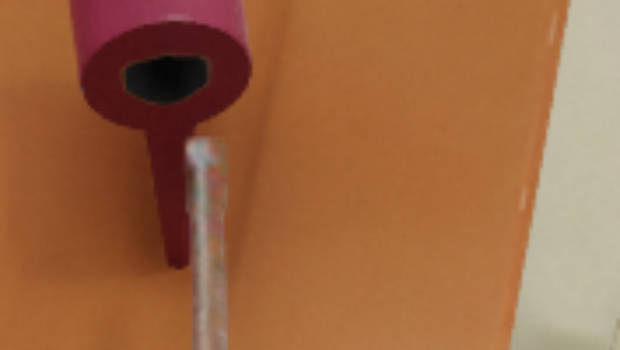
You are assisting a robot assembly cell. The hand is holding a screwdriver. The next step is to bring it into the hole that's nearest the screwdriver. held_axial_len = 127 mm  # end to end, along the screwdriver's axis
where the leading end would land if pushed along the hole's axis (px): (197, 91)
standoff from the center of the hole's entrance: 6.8 mm
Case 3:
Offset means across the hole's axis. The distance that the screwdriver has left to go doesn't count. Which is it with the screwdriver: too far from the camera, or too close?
Too far from the camera, 3.1 mm.
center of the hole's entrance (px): (167, 81)
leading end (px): (205, 141)
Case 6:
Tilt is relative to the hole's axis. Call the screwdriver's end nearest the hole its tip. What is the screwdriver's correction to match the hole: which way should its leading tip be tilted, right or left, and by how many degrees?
Left, 6 degrees
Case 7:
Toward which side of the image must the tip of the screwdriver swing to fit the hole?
Left
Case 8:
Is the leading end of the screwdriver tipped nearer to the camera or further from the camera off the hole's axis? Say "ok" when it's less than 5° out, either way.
further
